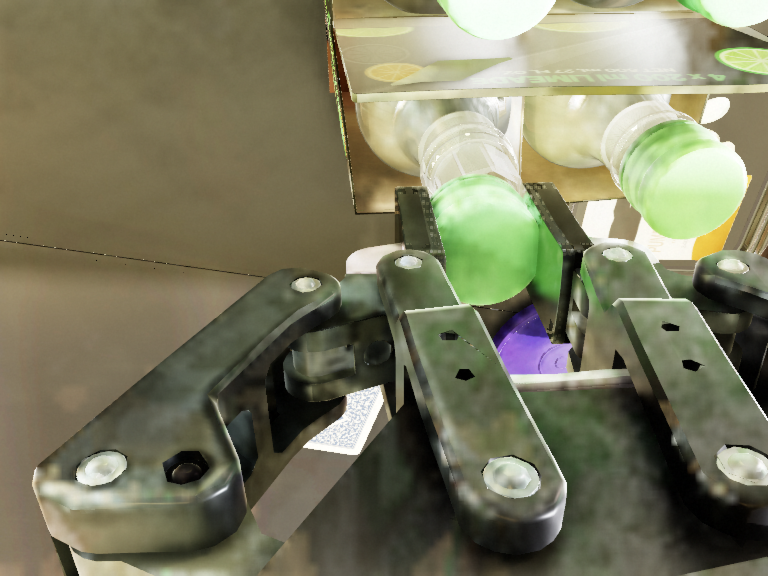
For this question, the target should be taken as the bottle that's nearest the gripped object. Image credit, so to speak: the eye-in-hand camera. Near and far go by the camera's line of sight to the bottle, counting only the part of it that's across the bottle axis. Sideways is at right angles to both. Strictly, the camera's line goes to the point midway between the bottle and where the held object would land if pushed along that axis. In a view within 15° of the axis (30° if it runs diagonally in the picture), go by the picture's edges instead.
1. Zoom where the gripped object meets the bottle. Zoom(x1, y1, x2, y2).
zoom(370, 120, 540, 290)
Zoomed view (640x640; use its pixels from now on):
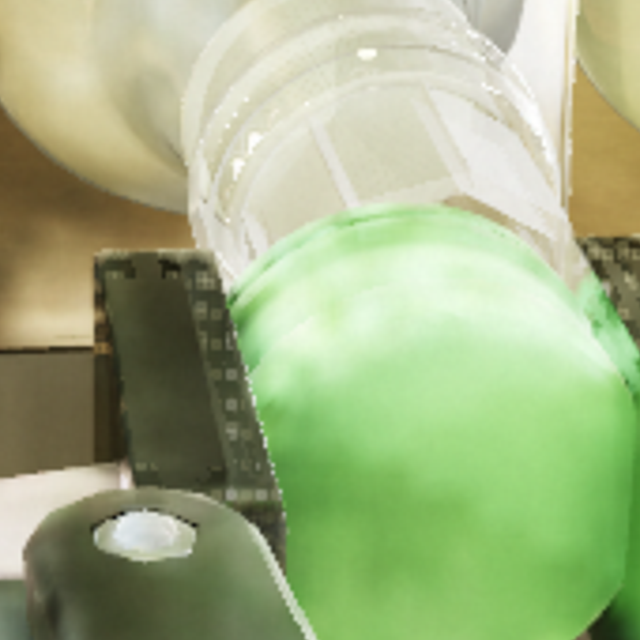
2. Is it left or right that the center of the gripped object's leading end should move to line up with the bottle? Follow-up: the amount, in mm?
Right, 4.6 mm
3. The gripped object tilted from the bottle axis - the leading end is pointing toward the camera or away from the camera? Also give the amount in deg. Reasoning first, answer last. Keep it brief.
If it were straight, the gripped object would be seen about 33° from end-on
It's seen about 26° from end-on
Its rear end leans 33 - 26 = 7° toward the camera, so its leading end points away from the camera
=> Away, 7°
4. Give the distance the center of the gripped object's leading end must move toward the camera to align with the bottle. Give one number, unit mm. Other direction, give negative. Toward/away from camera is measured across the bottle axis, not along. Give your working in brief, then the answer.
Leading end at (387, 389), bottle at (435, 319)
Gap along the axis ≈ 2.8 mm
Pushed straight on, it lands at (377, 367)
Its miss has a component of 19.8 px away from the camera
Scale that way ≈ 13.46 px/mm
Offset = 19.8 / 13.46 = 1.5 mm
=> 1.5
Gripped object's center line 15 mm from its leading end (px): (431, 495)
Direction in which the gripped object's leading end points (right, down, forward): [-0.06, -0.49, 0.87]
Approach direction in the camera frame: [-0.11, -0.57, 0.82]
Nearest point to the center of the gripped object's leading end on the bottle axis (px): (446, 340)
